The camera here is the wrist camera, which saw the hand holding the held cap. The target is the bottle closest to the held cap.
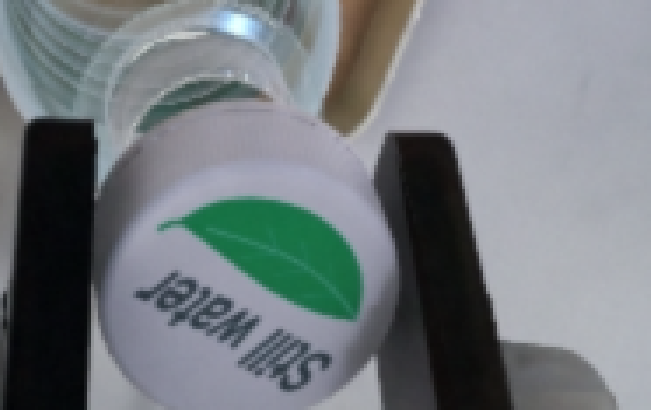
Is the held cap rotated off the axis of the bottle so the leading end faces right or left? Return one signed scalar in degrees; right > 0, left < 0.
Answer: 2
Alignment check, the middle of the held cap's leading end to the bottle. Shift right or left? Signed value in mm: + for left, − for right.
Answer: 0
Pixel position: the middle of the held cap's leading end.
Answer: (236, 230)
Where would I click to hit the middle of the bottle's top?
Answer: (214, 159)
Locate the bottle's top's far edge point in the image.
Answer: (241, 244)
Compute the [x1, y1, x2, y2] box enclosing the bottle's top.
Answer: [114, 66, 310, 249]
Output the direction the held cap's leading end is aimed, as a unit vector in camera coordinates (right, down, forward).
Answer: [-0.20, -0.35, 0.91]
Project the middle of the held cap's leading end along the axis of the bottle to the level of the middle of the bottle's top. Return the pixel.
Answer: (214, 159)
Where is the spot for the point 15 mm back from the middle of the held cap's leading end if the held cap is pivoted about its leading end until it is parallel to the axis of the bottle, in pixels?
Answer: (256, 291)
